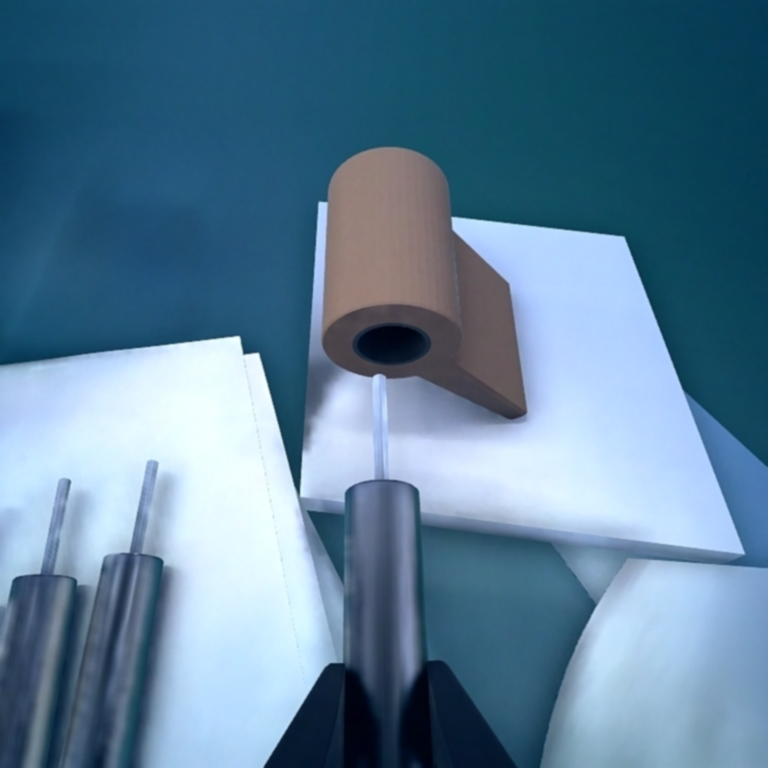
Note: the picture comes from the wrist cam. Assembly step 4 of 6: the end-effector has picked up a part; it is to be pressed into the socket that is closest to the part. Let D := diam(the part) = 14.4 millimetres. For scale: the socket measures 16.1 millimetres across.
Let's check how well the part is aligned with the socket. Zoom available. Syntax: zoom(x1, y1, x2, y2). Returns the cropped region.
zoom(60, 210, 520, 670)
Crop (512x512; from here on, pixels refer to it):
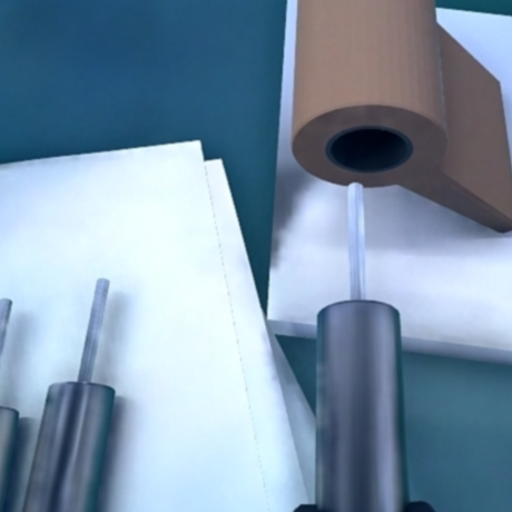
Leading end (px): (355, 185)
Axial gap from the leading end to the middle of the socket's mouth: 11.2 mm
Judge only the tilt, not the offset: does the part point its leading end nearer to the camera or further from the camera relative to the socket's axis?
Further
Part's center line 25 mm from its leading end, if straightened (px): (356, 308)
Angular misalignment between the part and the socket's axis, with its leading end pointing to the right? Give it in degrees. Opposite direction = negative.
-1
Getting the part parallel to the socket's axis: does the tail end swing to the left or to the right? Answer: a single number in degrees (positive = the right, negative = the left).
-1
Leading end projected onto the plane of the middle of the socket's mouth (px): (354, 137)
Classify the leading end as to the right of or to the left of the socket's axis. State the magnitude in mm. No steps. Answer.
2.9 mm left
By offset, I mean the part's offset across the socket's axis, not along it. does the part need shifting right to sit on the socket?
yes
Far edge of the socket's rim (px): (369, 170)
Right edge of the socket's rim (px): (407, 149)
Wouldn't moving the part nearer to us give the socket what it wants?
No
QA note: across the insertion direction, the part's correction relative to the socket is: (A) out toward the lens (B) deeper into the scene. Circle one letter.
B
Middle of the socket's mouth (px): (369, 150)
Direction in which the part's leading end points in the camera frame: [-0.02, -0.86, 0.51]
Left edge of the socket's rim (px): (330, 151)
